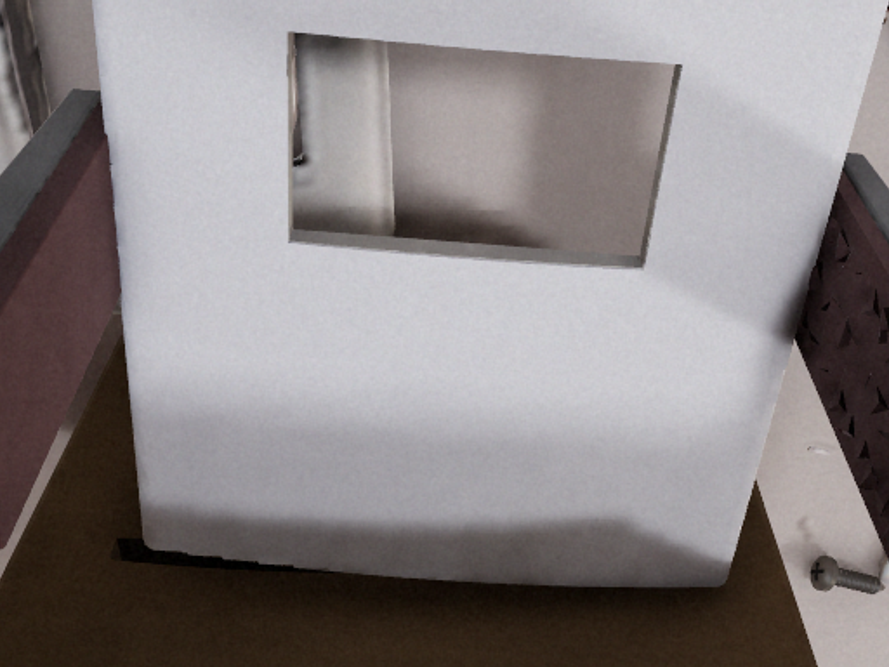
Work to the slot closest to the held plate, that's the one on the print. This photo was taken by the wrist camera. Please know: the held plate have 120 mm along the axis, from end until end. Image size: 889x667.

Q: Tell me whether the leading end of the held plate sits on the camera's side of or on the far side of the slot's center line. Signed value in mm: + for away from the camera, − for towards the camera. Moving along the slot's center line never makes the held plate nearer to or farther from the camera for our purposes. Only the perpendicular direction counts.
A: -7.0
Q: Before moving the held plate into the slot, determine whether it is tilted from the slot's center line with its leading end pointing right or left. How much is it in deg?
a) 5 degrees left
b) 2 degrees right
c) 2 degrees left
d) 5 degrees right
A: a
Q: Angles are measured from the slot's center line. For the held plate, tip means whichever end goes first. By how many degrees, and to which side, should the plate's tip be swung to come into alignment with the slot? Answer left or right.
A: 5 degrees, right
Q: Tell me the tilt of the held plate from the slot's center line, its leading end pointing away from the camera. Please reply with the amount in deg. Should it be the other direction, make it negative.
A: 0
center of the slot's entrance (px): (391, 555)
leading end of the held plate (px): (437, 567)
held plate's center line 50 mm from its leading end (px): (468, 233)
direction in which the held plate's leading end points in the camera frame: [-0.08, 0.83, 0.56]
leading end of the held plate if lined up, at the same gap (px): (390, 536)
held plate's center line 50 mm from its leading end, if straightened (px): (428, 234)
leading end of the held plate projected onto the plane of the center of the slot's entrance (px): (437, 586)
